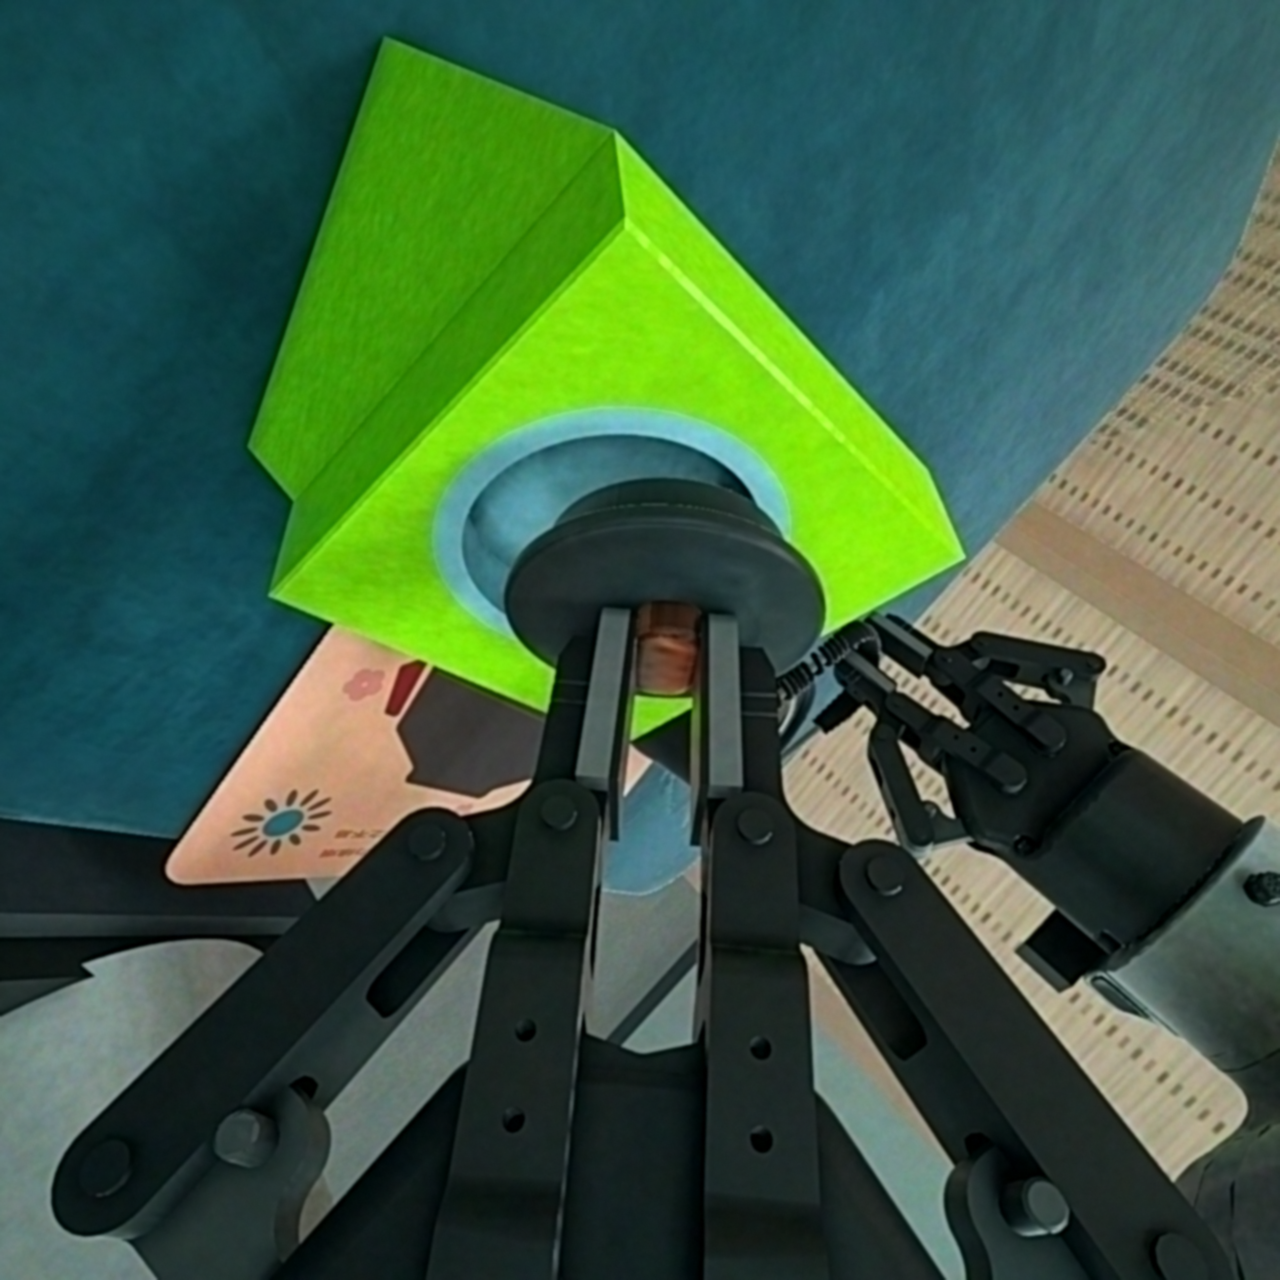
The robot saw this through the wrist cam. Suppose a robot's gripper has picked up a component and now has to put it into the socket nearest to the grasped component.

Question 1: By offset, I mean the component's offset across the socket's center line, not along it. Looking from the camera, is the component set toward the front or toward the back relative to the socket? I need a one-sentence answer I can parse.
It is set toward the front.
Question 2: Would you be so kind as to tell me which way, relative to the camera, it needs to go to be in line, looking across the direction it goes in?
Away from the camera
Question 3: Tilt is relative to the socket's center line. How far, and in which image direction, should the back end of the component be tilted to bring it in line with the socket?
8° to the right
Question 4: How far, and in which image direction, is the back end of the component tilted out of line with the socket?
8° to the left
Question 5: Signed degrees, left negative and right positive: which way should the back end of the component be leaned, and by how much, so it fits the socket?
+8°
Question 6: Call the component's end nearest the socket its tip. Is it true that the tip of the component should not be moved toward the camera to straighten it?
Yes
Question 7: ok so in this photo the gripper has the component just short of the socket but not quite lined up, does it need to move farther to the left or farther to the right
farther to the left
